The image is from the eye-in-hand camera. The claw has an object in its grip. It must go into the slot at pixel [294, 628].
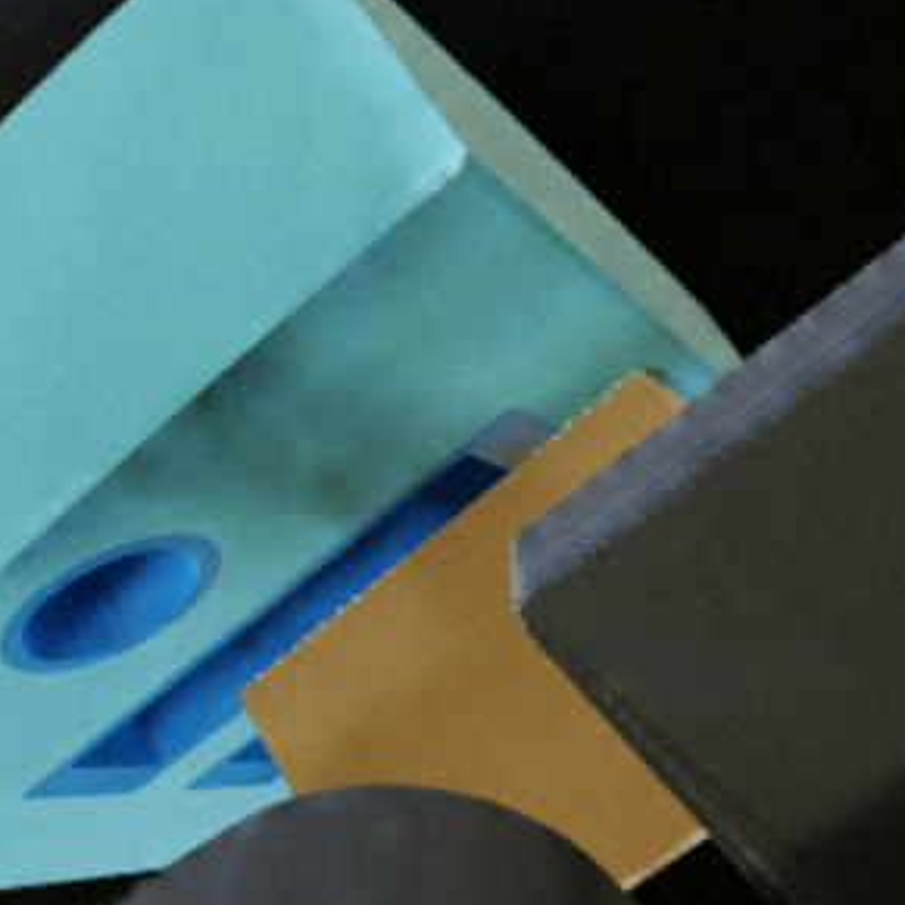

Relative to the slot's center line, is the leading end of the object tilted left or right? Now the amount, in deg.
0°

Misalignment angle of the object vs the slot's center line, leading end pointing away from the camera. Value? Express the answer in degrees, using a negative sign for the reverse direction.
0

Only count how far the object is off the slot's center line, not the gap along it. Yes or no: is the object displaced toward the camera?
Yes

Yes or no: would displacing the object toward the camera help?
No

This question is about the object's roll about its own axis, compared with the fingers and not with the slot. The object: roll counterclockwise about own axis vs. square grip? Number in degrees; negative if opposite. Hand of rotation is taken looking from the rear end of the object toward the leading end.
2
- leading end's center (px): (454, 546)
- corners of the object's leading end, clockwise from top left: (232, 693), (636, 365), (681, 394), (305, 693)
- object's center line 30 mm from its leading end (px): (633, 825)
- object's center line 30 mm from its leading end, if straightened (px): (631, 827)
